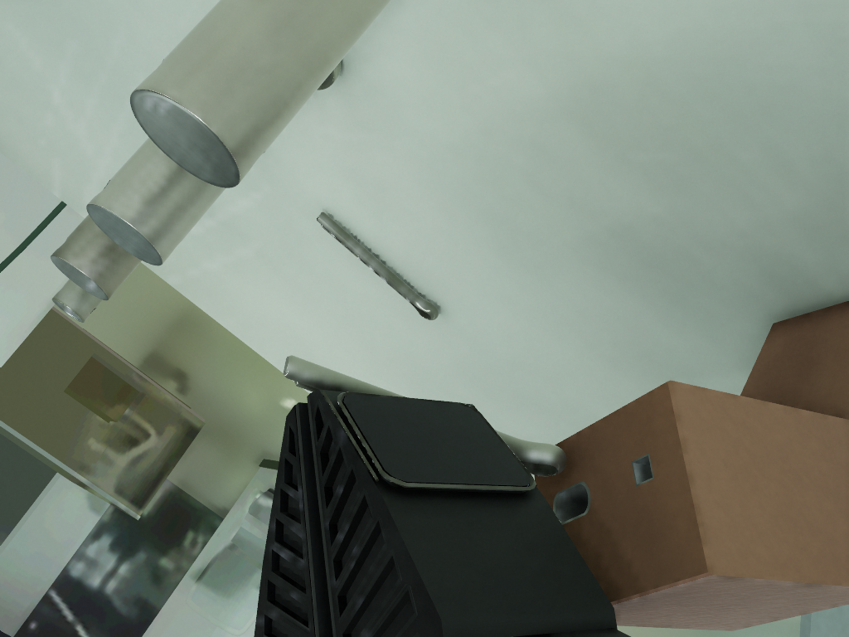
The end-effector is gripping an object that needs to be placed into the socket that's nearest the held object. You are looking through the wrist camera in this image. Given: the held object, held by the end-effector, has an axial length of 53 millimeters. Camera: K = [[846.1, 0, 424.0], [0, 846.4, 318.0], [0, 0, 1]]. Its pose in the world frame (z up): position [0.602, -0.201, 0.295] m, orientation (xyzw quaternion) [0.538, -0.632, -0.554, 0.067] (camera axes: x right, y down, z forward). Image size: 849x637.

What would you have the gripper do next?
Tilt the object's tail end 9 degrees toward the bottom of the picture, pivoting on its leading end. Shift the object 6.0 mm toward the bottom of the picture and 1.2 mm to the near side. Then push it straight in.
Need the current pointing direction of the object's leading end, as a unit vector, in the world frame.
[-0.83, -0.45, -0.31]
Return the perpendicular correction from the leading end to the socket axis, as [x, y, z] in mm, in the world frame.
[-2.0, -2.2, 5.4]
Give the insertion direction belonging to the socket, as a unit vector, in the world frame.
[-0.78, -0.42, -0.46]
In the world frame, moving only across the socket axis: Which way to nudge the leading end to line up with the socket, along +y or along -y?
-y
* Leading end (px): (561, 466)
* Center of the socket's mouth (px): (571, 503)
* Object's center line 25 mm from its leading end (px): (441, 423)
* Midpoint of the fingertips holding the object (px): (381, 414)
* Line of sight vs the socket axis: 52 degrees
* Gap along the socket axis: 2.0 mm
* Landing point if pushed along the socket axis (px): (570, 467)
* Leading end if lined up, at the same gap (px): (562, 502)
